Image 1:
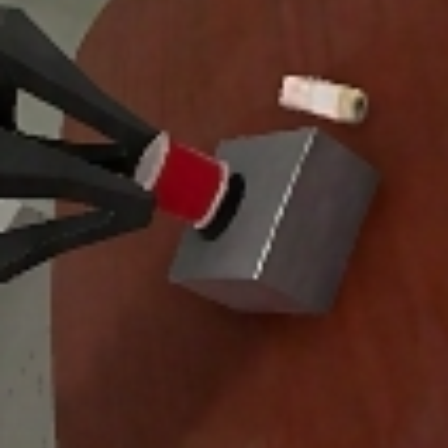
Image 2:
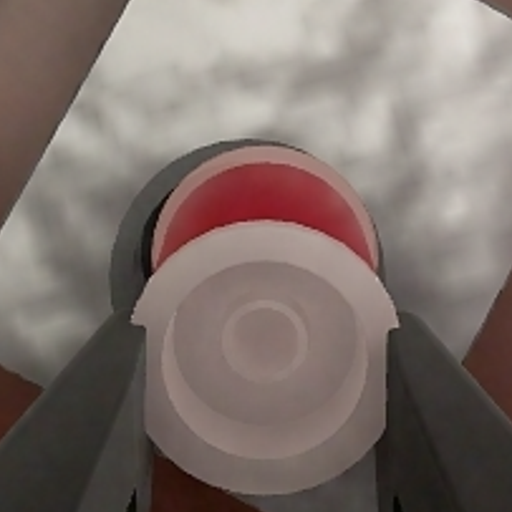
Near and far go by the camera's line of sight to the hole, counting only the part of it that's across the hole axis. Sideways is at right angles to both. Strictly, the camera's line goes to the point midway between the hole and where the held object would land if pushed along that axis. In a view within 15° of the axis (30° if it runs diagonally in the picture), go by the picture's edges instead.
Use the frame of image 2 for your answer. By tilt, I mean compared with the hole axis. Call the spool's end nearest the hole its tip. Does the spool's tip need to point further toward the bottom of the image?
Yes
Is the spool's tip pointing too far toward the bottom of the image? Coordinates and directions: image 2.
No
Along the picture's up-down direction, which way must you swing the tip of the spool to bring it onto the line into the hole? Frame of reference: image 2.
Downward
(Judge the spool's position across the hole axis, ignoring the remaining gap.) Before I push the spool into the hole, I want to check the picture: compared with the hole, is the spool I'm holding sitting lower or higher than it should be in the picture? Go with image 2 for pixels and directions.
higher
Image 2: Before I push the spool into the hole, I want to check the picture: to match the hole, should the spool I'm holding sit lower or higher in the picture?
lower
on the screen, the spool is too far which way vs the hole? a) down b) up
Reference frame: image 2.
b
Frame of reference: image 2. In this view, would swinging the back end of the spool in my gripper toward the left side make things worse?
Yes
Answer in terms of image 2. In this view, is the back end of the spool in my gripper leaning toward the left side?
Yes
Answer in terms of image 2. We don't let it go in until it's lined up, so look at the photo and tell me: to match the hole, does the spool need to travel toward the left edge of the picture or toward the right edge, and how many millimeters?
Toward the left edge, 1.6 mm
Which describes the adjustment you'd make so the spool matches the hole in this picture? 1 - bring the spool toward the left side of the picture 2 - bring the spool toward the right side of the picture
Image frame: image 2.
1
